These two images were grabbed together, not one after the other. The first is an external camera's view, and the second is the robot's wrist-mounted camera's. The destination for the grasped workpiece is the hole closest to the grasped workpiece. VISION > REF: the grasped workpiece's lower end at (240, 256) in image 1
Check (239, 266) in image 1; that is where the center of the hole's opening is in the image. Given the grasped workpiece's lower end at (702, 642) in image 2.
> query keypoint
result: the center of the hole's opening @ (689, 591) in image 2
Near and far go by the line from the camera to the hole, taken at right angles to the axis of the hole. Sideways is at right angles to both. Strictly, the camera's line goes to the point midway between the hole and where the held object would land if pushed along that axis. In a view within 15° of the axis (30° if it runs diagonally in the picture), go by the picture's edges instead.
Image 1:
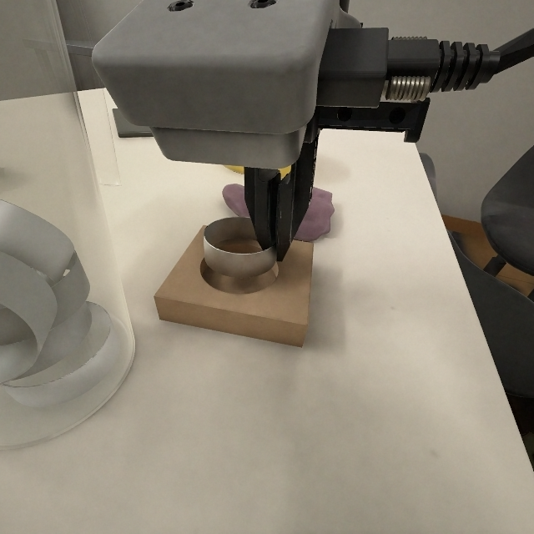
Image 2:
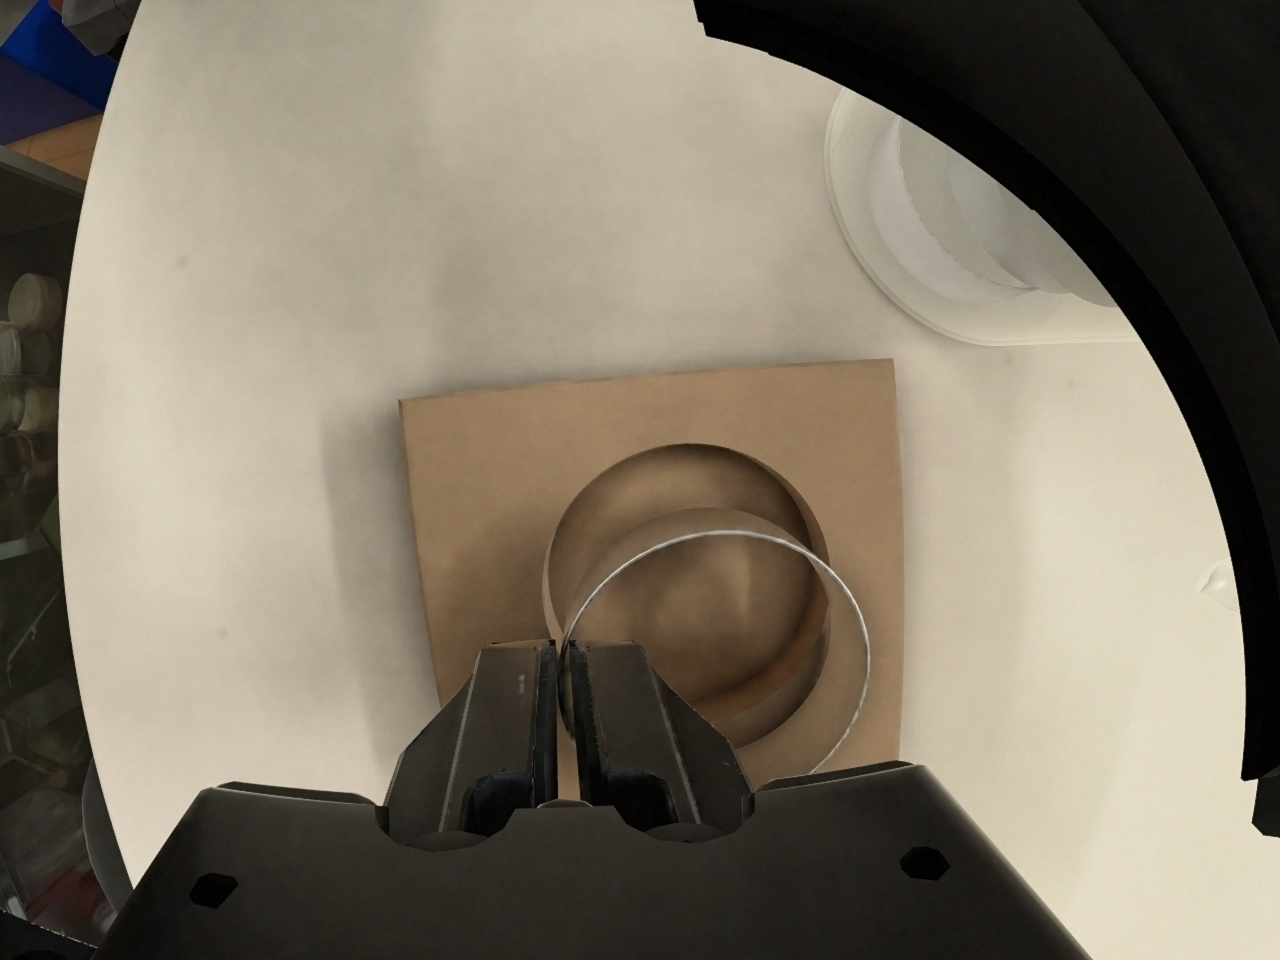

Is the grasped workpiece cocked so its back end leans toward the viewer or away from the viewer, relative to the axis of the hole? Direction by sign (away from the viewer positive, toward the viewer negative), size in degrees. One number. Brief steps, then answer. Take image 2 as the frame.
Leading end at (702, 642)
10 mm back along its center line: (711, 666)
If it were straight, that would be at (710, 663)
The difference has a component of 3.4 px away from the viewer
At about 5.8 px/mm, that's 3.4 / 5.8 = 0.6 mm
Its back end leans asin(0.6 / 10) = 3° that way, so its leading end points toward the viewer
Final answer: 3
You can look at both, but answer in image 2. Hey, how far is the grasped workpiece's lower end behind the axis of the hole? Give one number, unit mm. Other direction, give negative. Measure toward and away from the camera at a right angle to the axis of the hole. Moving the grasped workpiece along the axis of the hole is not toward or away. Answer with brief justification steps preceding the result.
Image 2: leading end at (702, 642), hole at (689, 591)
Image 1: leading end at (240, 256), hole at (239, 266)
Let g be the gap along the axis, d the offset away from image 2's camera, and s the offset to the right in image 2
s ≈ -1.1 mm
In image 2 it looks 9.1 mm out along the axis: 0.27 g + 0.96 d + 0.02 s = 9.1
In image 1 it looks 7.0 mm out along the axis: 0.77 g + 0.64 d - 0.04 s = 7.0
Solving: g = 1.5 mm, d = 9.1 mm
Final answer: 9.1
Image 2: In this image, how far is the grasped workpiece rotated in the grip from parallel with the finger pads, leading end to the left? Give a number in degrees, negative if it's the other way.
-4
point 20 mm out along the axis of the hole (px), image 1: (240, 240)
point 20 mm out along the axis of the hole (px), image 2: (704, 626)
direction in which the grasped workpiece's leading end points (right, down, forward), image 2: [-0.05, -0.14, 0.99]
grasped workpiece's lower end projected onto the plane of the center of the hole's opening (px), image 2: (701, 639)
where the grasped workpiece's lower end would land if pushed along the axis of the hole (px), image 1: (240, 257)
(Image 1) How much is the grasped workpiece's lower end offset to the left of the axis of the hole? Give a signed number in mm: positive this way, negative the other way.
-0.5
